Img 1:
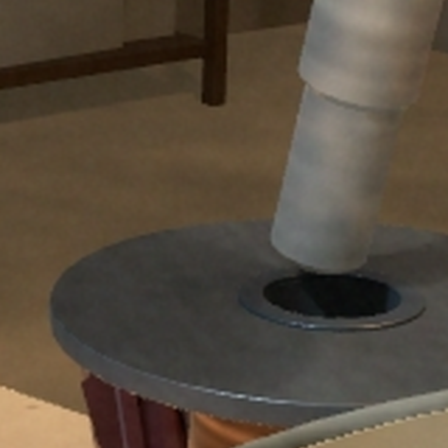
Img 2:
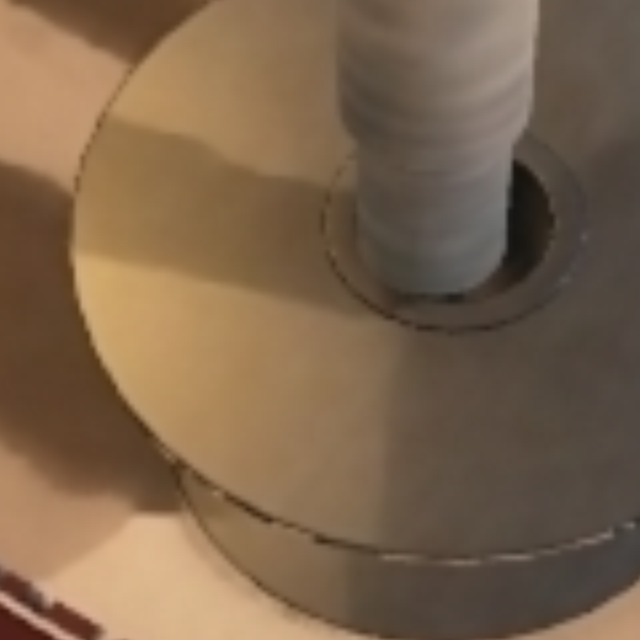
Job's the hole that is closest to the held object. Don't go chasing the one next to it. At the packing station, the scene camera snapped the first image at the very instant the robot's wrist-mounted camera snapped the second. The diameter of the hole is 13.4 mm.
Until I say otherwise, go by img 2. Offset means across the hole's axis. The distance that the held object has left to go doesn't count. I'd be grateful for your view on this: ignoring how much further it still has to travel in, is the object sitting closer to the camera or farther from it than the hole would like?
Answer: closer
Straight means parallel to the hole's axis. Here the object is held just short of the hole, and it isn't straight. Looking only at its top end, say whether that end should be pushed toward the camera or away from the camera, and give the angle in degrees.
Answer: Toward the camera, 12°
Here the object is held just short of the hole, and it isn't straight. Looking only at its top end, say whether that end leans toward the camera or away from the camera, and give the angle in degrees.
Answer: Away from the camera, 12°
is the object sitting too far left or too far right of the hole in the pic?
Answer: too far left
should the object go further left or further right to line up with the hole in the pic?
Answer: further right
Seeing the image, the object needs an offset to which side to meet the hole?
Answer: The right
